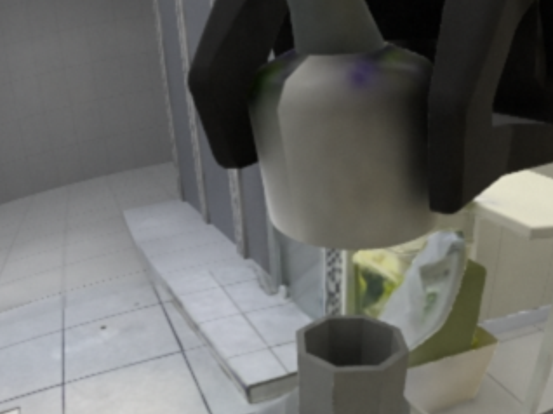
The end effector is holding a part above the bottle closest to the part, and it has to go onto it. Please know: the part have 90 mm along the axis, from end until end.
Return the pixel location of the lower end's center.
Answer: (355, 202)
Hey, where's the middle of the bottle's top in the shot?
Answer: (351, 340)
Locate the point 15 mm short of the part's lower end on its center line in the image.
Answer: (347, 104)
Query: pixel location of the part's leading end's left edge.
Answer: (269, 206)
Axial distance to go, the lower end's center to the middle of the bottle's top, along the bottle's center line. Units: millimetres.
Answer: 24.2 mm
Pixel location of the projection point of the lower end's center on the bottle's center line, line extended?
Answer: (354, 199)
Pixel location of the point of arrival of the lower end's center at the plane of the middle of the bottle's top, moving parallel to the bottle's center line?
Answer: (352, 345)
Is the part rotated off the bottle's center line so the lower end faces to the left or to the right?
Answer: Right
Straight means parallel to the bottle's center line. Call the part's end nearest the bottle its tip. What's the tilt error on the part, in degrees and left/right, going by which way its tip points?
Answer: 3° right
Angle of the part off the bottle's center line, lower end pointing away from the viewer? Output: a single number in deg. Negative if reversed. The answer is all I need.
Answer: +14
